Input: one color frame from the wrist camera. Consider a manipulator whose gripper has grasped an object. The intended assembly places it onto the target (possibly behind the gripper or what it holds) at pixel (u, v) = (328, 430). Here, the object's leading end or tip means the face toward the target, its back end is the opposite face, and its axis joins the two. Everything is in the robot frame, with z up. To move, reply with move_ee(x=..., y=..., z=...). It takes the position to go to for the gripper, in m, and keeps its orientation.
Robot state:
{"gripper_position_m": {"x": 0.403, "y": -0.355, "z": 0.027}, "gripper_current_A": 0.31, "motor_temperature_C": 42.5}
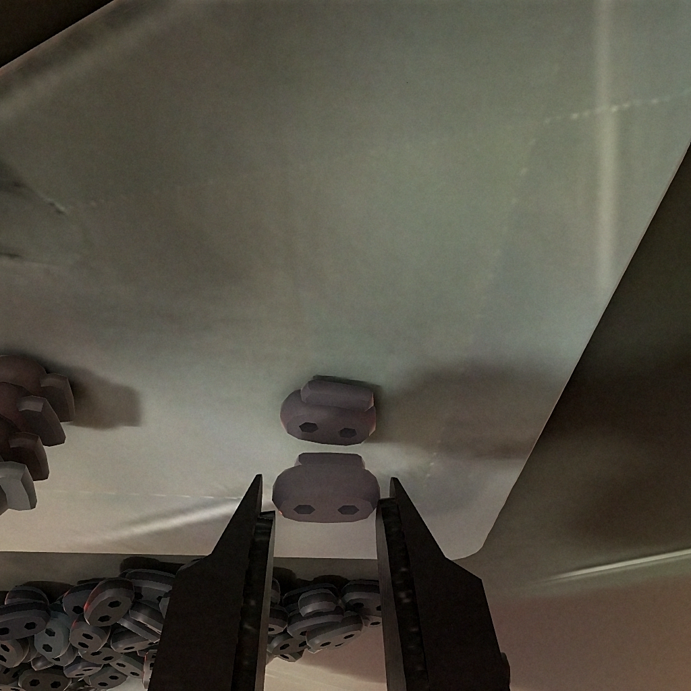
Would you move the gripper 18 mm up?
move_ee(x=0.403, y=-0.355, z=0.045)

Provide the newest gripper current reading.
0.31 A

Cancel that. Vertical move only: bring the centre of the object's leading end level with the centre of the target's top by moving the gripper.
move_ee(x=0.403, y=-0.355, z=0.014)
